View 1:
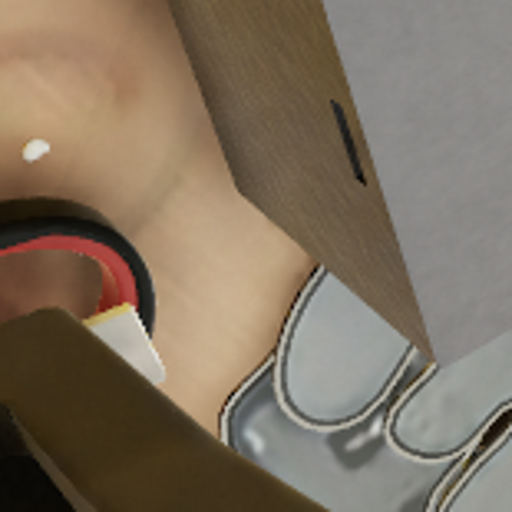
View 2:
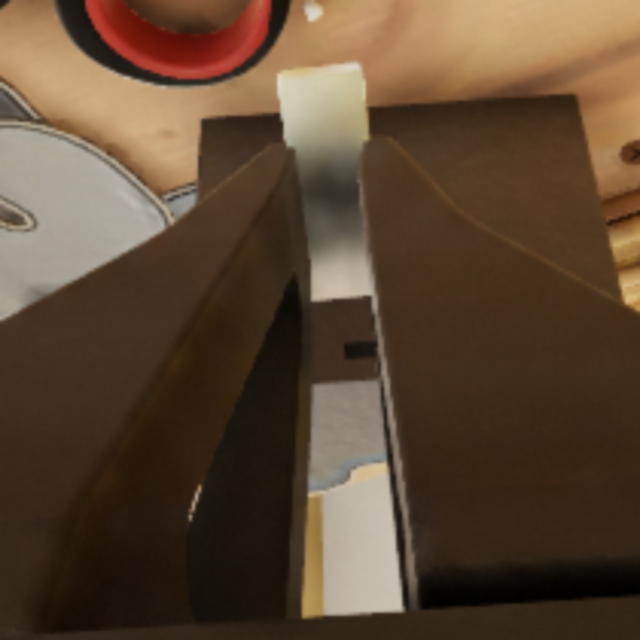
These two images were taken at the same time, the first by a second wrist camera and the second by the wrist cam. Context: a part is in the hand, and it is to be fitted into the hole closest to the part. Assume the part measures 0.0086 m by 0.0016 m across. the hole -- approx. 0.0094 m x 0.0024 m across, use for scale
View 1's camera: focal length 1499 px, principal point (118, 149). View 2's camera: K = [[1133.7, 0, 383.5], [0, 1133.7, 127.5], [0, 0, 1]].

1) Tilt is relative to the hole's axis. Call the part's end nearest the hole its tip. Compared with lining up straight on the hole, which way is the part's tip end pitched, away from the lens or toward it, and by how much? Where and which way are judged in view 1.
Toward the lens, 12°
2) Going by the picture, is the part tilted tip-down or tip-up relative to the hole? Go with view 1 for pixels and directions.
tip-down
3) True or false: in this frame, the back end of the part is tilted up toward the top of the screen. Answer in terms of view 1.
True
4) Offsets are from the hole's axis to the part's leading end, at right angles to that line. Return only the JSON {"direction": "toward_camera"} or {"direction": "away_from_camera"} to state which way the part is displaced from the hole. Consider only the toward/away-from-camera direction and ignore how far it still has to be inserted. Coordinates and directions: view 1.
{"direction": "toward_camera"}
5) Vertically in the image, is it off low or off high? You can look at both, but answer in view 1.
Low
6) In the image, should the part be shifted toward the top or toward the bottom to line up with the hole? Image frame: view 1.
Toward the top
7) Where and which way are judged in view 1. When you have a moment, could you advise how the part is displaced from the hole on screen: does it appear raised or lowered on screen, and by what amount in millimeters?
Lowered, 7.1 mm
